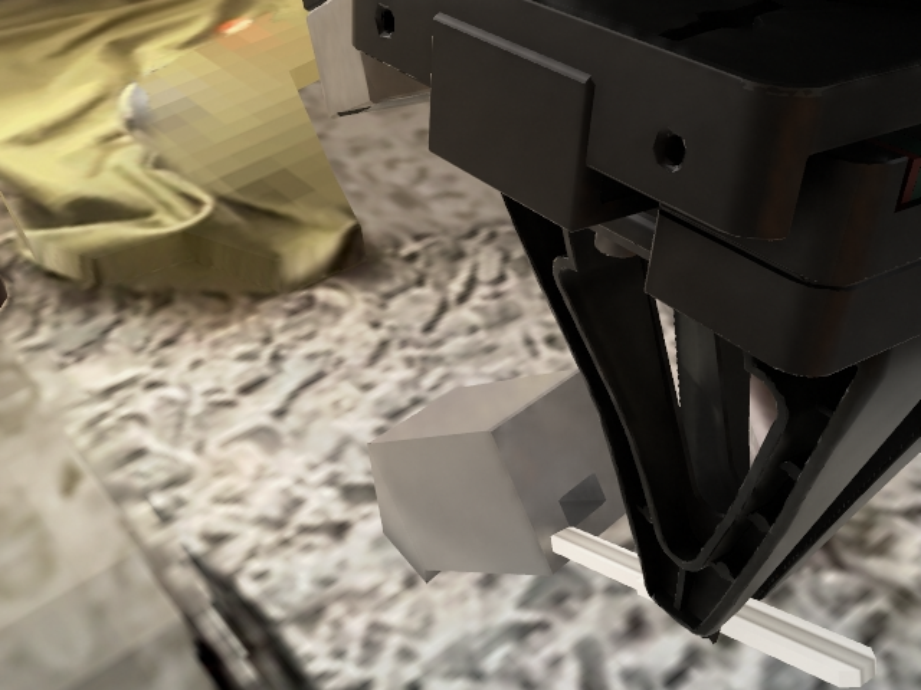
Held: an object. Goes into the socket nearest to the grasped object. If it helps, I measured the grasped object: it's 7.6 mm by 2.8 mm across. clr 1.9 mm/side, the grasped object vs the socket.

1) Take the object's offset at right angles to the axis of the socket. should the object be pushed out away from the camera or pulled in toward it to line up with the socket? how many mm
pushed out away from the camera, 8.0 mm

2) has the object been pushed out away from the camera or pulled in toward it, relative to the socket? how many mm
pulled in toward the camera, 8.0 mm

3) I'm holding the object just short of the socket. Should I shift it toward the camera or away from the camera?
I should shift it away from the camera.

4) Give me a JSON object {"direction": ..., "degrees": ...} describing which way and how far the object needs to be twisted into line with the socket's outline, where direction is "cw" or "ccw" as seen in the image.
{"direction": "ccw", "degrees": 7}

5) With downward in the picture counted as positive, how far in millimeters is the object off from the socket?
+7.1 mm

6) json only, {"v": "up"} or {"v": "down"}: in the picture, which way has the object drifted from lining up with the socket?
{"v": "down"}

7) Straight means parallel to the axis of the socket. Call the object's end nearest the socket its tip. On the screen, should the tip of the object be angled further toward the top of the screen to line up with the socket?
No
